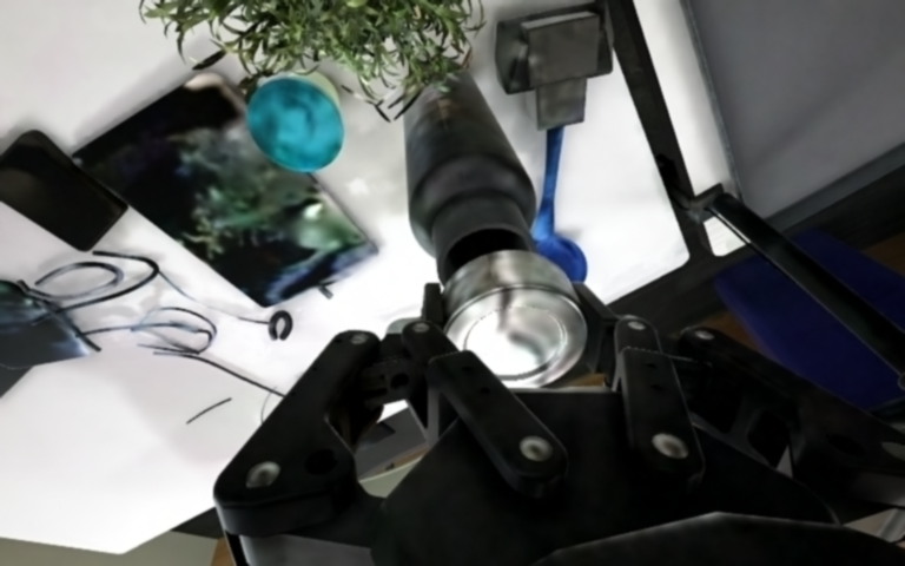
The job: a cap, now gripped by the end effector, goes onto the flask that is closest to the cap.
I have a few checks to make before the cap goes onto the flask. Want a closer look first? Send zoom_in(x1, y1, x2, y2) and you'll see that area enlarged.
zoom_in(370, 170, 590, 390)
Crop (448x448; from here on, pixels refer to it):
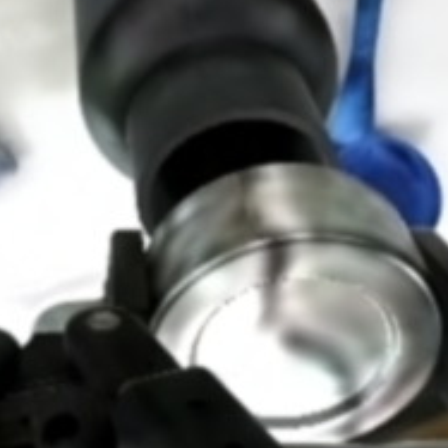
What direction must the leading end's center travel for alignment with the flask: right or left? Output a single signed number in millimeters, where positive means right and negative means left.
-2.1
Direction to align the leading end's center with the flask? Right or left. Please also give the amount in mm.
left, 2.1 mm
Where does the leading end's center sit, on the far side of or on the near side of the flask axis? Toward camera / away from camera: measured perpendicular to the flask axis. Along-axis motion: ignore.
far side
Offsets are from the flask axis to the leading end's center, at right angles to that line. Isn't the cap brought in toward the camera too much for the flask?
No
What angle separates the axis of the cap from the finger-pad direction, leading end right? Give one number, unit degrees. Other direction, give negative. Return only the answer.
0
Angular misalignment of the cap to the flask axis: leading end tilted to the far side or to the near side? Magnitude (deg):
far side, 7 deg
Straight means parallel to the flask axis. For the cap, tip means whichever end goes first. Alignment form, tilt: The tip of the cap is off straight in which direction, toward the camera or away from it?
The tip is off straight by 7° away from the camera.
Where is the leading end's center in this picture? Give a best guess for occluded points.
(274, 278)
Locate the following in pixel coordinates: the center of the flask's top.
(239, 196)
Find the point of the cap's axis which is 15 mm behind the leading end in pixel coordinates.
(286, 327)
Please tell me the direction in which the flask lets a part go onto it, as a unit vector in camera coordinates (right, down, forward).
[-0.12, -0.66, 0.74]
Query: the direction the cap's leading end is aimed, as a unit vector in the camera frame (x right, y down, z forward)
[-0.05, -0.58, 0.81]
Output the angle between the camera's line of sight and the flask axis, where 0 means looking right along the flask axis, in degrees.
41 deg
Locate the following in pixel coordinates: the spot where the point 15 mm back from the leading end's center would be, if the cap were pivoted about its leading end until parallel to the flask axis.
(291, 333)
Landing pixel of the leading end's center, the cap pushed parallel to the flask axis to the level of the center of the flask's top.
(249, 197)
